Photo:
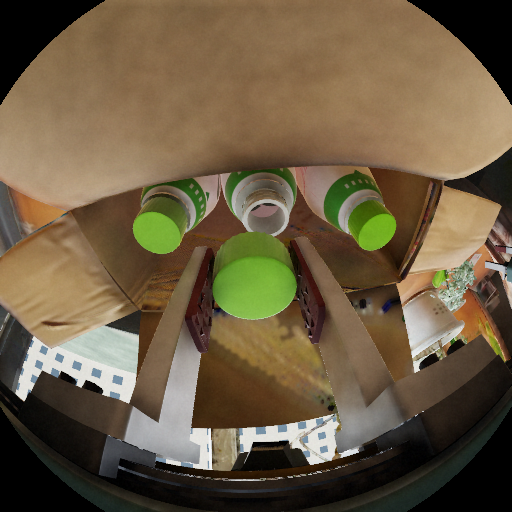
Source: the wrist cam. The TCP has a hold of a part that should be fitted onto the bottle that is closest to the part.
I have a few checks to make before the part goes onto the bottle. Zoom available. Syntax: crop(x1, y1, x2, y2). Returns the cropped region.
crop(190, 190, 340, 340)
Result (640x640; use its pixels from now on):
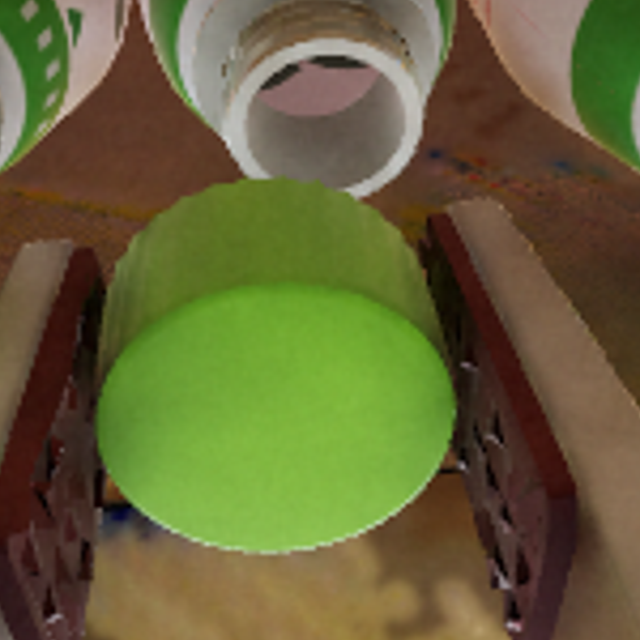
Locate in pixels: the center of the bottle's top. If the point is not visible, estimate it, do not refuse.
(326, 126)
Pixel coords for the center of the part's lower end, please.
(267, 324)
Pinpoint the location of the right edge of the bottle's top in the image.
(423, 115)
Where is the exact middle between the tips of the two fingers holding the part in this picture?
(267, 301)
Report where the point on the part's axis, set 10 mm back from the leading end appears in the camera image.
(273, 389)
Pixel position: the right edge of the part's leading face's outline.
(428, 301)
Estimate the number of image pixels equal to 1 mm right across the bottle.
7.9
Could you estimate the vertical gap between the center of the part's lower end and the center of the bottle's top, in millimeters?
34
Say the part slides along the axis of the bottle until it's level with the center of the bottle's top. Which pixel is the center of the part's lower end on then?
(254, 135)
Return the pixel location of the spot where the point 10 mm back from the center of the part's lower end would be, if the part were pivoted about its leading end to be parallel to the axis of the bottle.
(273, 403)
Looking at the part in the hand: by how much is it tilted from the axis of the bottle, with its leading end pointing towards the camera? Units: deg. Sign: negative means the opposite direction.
-10
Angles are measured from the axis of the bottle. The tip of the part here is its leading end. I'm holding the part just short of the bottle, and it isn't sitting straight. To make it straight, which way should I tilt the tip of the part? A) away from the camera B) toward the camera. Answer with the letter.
B
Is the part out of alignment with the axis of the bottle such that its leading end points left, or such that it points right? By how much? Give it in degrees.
1° left
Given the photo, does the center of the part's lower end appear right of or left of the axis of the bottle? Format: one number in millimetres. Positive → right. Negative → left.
-9
